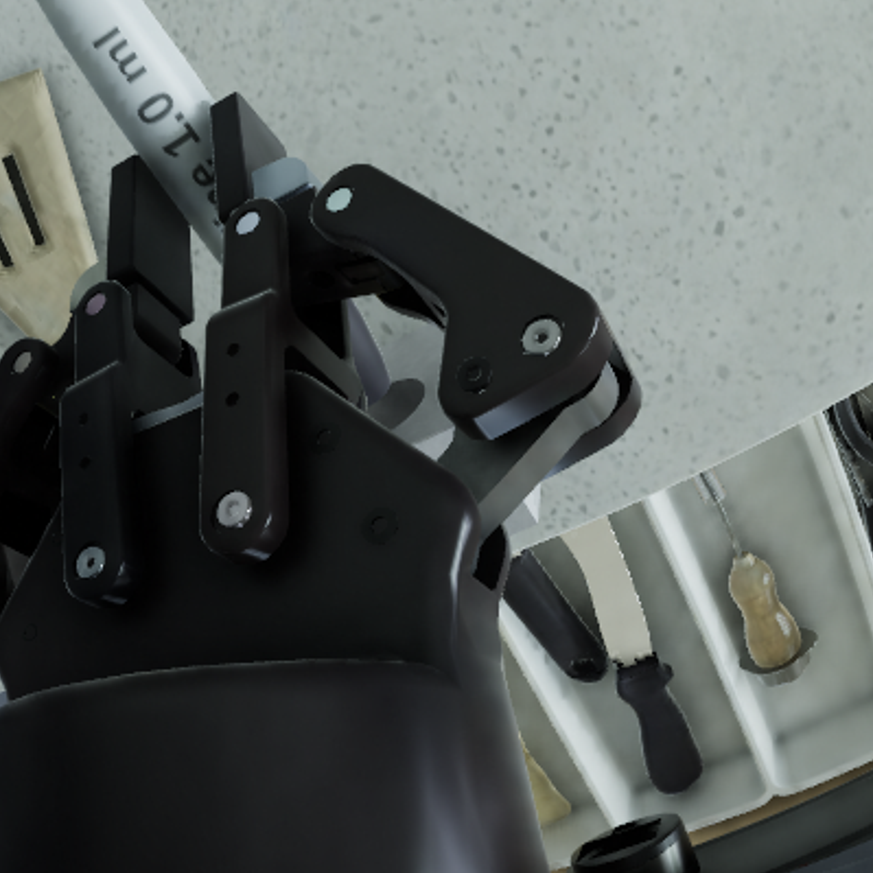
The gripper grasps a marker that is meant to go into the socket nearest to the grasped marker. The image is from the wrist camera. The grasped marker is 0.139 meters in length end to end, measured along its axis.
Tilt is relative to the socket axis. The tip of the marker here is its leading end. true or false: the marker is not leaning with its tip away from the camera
false
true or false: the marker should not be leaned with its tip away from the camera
true
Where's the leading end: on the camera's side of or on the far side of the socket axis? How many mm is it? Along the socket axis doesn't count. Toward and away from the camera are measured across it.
Camera's side, 4.3 mm
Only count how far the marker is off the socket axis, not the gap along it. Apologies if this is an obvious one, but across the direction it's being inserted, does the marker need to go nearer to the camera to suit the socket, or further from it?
further
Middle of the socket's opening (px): (381, 410)
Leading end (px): (369, 391)
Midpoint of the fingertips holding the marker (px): (199, 157)
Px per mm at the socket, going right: 3.6
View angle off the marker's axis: 54°
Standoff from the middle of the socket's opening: 9.2 mm
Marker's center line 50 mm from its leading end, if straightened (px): (266, 244)
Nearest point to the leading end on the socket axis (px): (364, 386)
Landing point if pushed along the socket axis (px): (386, 416)
